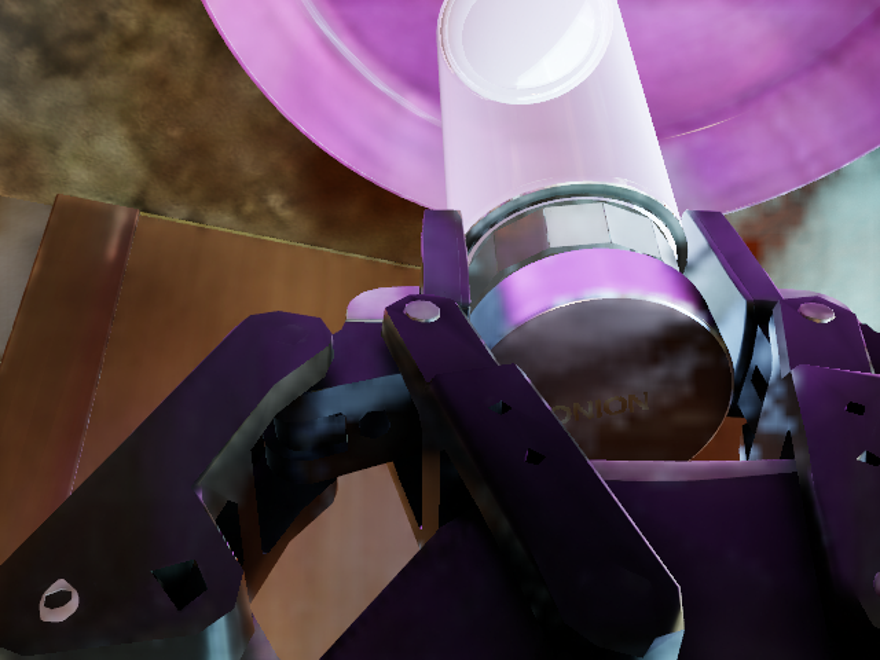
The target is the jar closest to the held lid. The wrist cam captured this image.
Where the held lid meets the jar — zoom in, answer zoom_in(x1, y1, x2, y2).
zoom_in(410, 60, 880, 530)
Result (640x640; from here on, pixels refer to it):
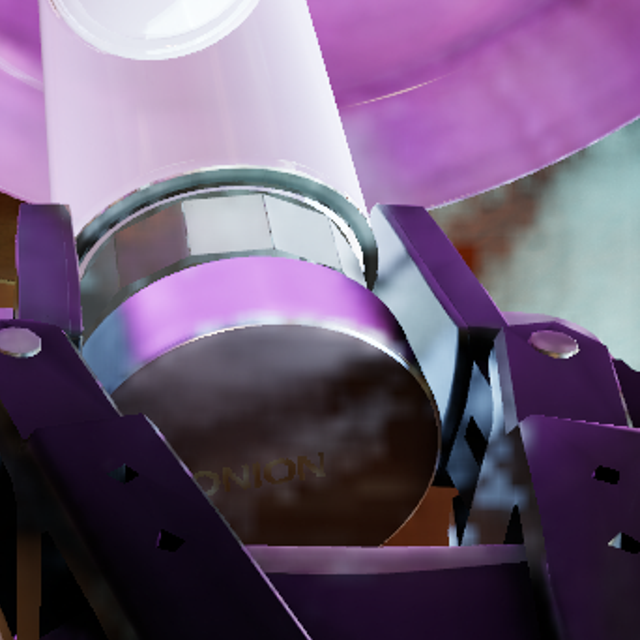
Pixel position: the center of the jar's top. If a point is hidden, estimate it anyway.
[227, 349]
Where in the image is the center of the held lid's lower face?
[237, 404]
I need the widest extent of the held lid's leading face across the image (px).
354 px
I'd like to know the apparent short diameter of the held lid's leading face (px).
267 px
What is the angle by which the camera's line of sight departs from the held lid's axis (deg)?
41 deg
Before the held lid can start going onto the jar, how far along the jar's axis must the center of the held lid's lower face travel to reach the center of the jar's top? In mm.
9.1 mm
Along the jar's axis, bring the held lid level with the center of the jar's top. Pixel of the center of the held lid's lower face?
[227, 347]
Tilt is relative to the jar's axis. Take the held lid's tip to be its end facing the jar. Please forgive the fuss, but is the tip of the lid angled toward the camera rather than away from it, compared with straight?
No
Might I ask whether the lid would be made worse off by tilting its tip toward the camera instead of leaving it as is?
No
